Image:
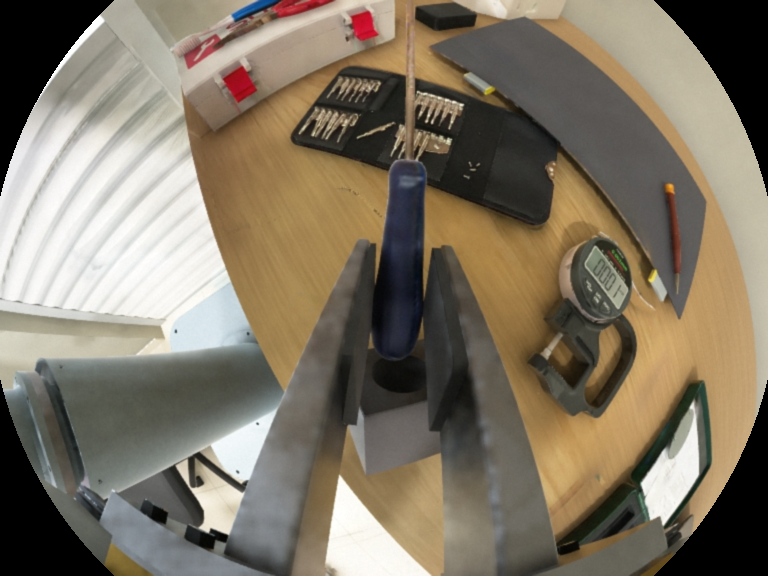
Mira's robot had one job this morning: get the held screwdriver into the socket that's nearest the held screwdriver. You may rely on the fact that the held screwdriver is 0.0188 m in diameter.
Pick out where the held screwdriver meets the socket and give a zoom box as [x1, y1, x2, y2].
[250, 130, 580, 460]
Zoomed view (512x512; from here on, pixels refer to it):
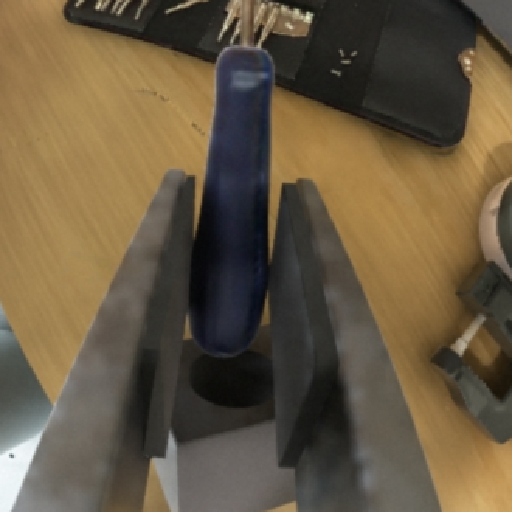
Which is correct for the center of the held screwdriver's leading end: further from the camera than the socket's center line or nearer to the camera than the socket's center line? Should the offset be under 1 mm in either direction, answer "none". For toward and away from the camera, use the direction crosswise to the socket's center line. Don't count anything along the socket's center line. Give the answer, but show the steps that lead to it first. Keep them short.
Leading end at (221, 349), socket at (235, 375)
Gap along the axis ≈ 2.9 mm
Pushed straight in, it lands at (221, 358)
Its miss has a component of 16.4 px further from the camera
Scale that way ≈ 2.5 px/mm
Offset = 16.4 / 2.5 = 6.6 mm
So: Further
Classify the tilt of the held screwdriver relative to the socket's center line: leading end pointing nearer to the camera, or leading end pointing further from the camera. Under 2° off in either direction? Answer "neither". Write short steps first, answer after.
Leading end at (221, 349)
50 mm back along its center line: (235, 143)
If it were straight, that would be at (231, 145)
The difference has a component of 3.8 px further from the camera
At about 0.72 px/mm, that's 3.8 / 0.72 = 5.3 mm
Its rear end leans asin(5.3 / 50) = 6° that way, so its leading end points nearer to the camera
So: Nearer
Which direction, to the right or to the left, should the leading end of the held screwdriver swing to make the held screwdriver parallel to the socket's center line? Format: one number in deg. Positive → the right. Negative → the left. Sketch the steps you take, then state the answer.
Leading end at (221, 349)
50 mm back along its center line: (235, 143)
If it were straight, that would be at (231, 145)
The difference has a component of 3.4 px to the right
At about 4.77 px/mm, that's 3.4 / 4.77 = 0.7 mm
Its rear end leans asin(0.7 / 50) = 1° that way, so its leading end points to the left
So: 1
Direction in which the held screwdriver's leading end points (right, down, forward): [-0.05, 0.96, 0.28]
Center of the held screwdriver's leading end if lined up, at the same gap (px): (236, 366)
